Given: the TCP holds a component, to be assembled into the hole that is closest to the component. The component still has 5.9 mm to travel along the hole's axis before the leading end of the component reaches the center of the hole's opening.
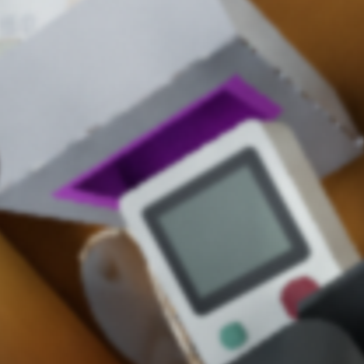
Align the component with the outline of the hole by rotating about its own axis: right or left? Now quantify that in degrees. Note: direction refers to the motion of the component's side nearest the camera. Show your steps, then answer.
Across its leading end, its midline runs from [140, 196] to [269, 117]
Matched to the hole, that would run from [138, 196] to [271, 118]
So it's rolled about 3° left
Answer: 3° right
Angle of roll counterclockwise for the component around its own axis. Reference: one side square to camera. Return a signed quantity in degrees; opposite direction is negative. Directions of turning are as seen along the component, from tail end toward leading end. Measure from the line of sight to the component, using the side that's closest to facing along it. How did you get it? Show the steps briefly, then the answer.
Across its leading end, its midline runs from [140, 196] to [269, 117]
Square to the camera, that would run from [130, 195] to [273, 121]
So it's rolled about 20° counterclockwise
Answer: 20
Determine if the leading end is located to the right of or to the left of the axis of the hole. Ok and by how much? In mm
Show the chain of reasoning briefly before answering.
Leading end at [203, 158], hole at [174, 151]
Gap along the axis ≈ 5.9 mm
Pushed straight in, it lands at [193, 138]
Its miss has a component of 22.6 px right
Scale that way ≈ 4.09 px/mm
Offset = 22.6 / 4.09 = 5.5 mm
Answer: 5.5 mm right
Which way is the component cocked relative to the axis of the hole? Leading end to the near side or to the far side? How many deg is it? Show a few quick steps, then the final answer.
If it were straight, the component would be seen about 69° from end-on
It's seen about 80° from end-on
Its tail end leans 80 - 69 = 11° to the far side, so its leading end points to the near side
Answer: 11° to the near side
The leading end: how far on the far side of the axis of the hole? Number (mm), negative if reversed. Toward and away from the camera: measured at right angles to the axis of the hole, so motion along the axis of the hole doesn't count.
-2.5
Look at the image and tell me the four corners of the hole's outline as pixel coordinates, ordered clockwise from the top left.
[69, 188], [225, 88], [268, 117], [132, 202]
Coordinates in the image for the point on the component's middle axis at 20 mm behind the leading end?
[242, 229]
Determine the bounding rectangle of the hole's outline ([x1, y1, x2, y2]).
[69, 88, 268, 202]
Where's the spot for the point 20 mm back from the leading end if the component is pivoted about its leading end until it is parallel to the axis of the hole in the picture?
[238, 228]
